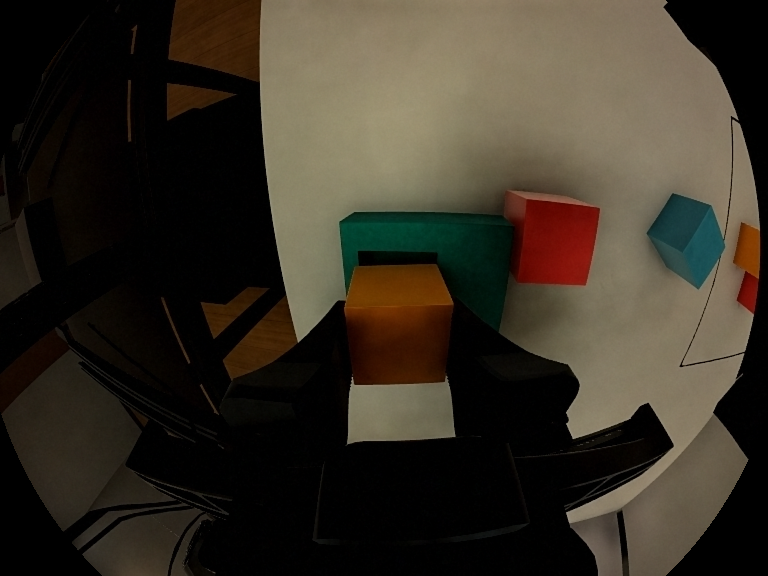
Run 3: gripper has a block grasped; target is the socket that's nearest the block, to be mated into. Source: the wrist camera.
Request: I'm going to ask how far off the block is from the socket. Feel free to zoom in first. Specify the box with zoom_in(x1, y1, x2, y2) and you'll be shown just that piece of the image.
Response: zoom_in(340, 220, 490, 370)
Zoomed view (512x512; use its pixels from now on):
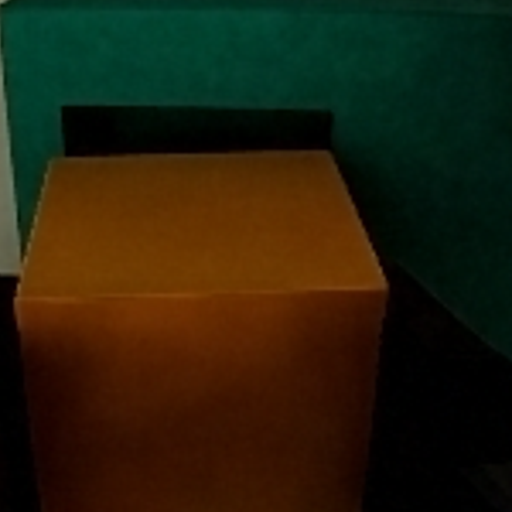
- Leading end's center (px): (193, 275)
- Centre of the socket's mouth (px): (197, 231)
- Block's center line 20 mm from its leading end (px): (198, 348)
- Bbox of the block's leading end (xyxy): [49, 148, 331, 385]
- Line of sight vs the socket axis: 27°
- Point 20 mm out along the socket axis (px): (178, 294)
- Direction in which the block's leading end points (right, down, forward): [0.01, -0.45, 0.90]
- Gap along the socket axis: 0.0072 m
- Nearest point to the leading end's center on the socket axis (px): (191, 252)
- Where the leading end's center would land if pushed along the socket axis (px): (199, 253)
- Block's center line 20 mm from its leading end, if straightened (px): (173, 346)
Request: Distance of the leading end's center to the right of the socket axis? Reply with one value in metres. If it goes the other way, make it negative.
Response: 0.0013
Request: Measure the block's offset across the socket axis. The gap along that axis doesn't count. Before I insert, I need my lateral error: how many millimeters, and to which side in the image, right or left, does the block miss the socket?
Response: 1.3 mm, right
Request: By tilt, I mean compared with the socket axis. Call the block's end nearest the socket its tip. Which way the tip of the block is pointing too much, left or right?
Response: It points too much to the left.
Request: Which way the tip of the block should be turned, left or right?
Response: It should be turned to the right.
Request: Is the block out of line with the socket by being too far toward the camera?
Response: No
